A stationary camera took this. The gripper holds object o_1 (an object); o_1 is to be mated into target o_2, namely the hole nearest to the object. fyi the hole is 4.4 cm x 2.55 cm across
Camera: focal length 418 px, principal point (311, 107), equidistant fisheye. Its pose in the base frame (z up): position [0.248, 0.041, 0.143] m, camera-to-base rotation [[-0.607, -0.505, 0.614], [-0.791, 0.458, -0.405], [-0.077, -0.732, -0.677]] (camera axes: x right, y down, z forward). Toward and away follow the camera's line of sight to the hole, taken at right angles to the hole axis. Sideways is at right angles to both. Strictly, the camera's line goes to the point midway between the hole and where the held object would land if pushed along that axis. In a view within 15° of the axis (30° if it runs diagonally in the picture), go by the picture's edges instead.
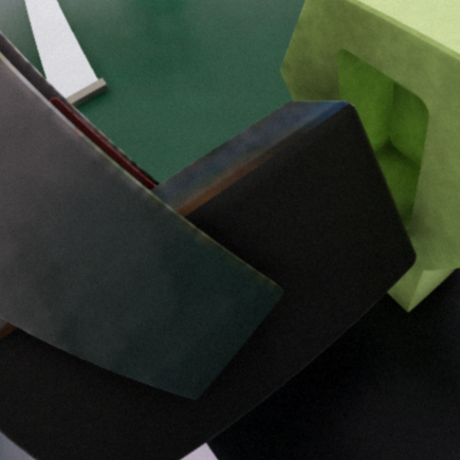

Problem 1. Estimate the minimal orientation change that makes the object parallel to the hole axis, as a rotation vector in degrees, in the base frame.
[-1, 0, -5]

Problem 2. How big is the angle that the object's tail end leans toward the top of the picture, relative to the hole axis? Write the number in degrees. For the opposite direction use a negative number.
-4

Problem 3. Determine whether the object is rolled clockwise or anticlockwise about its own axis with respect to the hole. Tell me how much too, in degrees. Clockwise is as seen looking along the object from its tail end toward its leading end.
31° anticlockwise

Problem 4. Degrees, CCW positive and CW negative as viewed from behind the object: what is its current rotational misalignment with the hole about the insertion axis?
31°

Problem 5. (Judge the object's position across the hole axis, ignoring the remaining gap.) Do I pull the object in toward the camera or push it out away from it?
Pull it in toward the camera, 3 mm.

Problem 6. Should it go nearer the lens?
Yes

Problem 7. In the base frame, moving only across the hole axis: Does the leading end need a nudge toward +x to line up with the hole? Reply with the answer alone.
yes

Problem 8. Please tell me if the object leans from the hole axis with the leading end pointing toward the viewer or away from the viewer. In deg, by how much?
3° away

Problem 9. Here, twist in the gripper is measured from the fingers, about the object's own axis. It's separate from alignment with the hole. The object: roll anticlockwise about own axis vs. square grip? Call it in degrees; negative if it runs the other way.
8

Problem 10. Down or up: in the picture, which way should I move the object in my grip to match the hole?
up

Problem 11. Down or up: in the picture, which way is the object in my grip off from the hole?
down

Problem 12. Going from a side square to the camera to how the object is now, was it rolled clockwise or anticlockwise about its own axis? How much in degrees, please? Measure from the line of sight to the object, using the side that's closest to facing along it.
31° clockwise

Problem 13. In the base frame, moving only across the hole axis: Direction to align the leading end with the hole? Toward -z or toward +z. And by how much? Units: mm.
4 mm +z
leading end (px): (358, 179)
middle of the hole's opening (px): (377, 148)
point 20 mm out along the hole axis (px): (306, 196)
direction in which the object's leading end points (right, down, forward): [0.74, -0.49, 0.47]
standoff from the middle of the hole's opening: 7 mm
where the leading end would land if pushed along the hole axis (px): (380, 163)
